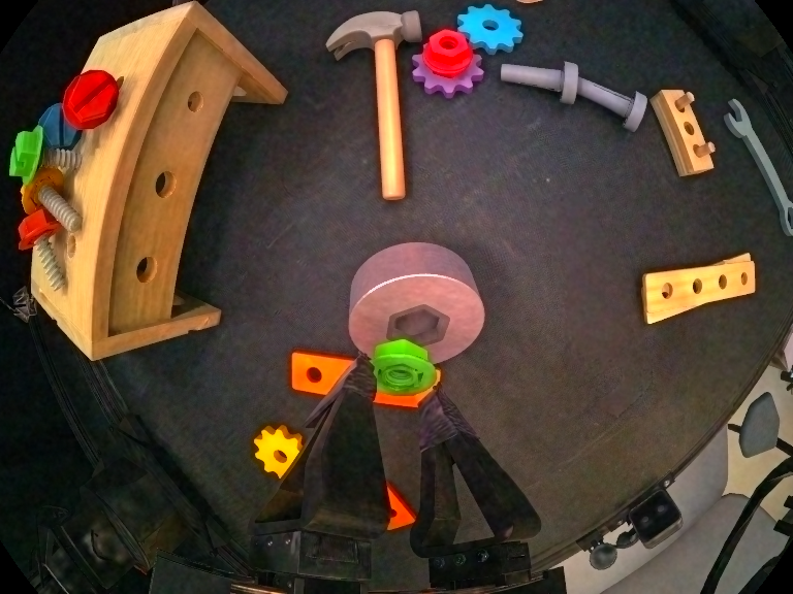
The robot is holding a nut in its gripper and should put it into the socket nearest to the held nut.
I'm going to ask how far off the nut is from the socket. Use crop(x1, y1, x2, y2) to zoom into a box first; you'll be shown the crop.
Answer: crop(320, 270, 470, 420)
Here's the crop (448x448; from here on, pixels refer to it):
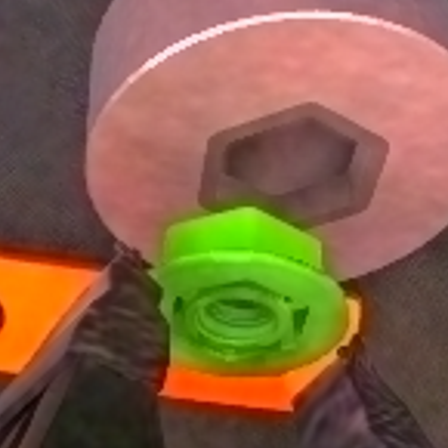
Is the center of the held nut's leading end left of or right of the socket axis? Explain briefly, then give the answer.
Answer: Leading end at (239, 259), socket at (292, 175)
Gap along the axis ≈ 16.8 mm
Pushed straight in, it lands at (232, 180)
Its miss has a component of 60.0 px left
Scale that way ≈ 5.81 px/mm
Offset = 60.0 / 5.81 = 10.3 mm
Final answer: Left
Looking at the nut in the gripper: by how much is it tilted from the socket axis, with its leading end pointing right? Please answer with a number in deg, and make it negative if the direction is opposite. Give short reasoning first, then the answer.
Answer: Leading end at (239, 259)
10 mm back along its center line: (237, 310)
If it were straight, that would be at (243, 310)
The difference has a component of 6.3 px left
At about 6.49 px/mm, that's 6.3 / 6.49 = 1.0 mm
Its back end leans asin(1.0 / 10) = 6° that way, so its leading end points right
Final answer: 6
